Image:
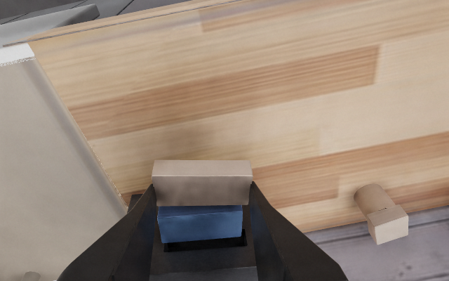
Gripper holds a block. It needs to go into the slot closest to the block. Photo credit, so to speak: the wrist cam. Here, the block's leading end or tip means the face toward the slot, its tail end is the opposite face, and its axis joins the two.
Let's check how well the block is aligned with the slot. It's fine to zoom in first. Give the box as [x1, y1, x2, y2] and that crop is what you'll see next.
[120, 120, 280, 280]
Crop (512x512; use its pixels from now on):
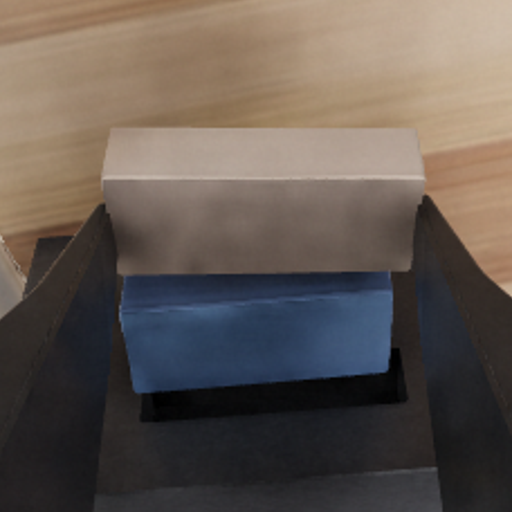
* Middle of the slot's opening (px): [274, 383]
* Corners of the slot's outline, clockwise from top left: [145, 365], [399, 347], [408, 403], [138, 423]
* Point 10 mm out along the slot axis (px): [272, 356]
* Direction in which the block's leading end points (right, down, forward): [-0.05, 0.77, 0.64]
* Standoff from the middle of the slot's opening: 41.4 mm
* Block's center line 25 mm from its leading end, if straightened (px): [258, 156]
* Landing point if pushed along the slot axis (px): [274, 371]

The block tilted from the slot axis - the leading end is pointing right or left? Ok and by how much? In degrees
Left, 2.7°

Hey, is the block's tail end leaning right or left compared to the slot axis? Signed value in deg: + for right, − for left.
+2.7

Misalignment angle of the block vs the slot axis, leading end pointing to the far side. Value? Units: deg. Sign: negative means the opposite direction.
+5.2

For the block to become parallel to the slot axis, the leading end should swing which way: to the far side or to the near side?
Near side

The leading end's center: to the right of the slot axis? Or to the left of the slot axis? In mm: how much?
Right, 0.4 mm

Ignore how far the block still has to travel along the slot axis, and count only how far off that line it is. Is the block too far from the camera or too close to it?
Too far from the camera, by 3.3 mm.

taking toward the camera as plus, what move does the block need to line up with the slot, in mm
+3.3 mm
